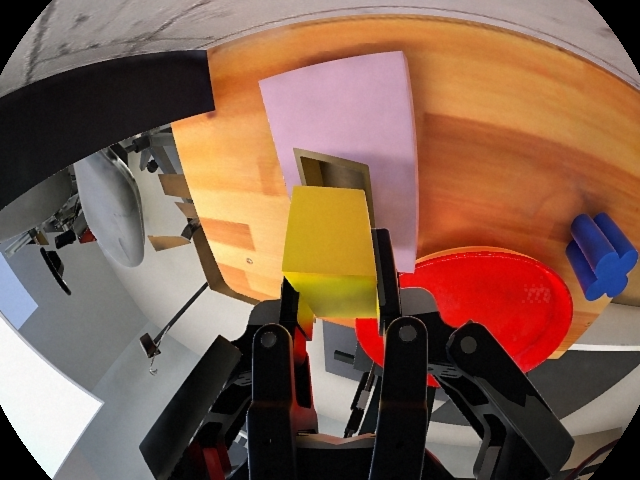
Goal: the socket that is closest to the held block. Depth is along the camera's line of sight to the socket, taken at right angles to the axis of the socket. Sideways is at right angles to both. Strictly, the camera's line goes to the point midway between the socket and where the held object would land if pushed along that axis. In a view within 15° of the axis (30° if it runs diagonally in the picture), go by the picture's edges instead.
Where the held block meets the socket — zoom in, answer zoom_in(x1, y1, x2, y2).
zoom_in(180, 130, 410, 360)
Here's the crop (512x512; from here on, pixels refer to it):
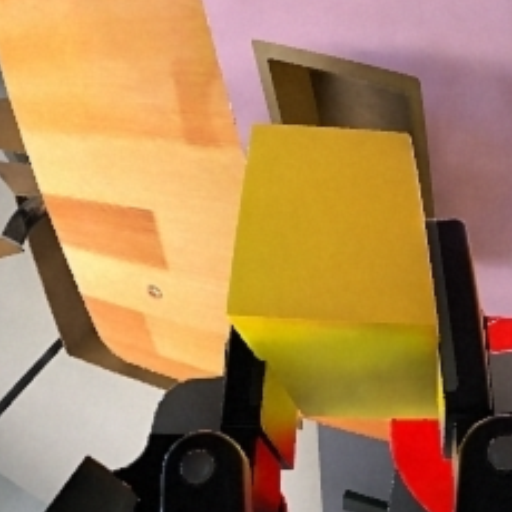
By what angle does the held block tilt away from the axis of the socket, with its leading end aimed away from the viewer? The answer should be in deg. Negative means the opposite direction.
-4
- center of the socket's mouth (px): [351, 161]
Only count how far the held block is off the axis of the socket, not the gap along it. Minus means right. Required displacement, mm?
4.6 mm
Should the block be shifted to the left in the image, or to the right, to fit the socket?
It should be shifted to the left.
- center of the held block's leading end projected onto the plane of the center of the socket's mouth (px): [369, 171]
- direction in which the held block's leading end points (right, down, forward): [0.02, -0.79, 0.62]
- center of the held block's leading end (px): [353, 198]
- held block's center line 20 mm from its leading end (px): [356, 280]
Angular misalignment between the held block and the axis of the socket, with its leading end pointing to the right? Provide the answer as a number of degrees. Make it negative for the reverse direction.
-24
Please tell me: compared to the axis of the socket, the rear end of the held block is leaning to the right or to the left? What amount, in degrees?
24° right
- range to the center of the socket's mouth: 12.1 cm
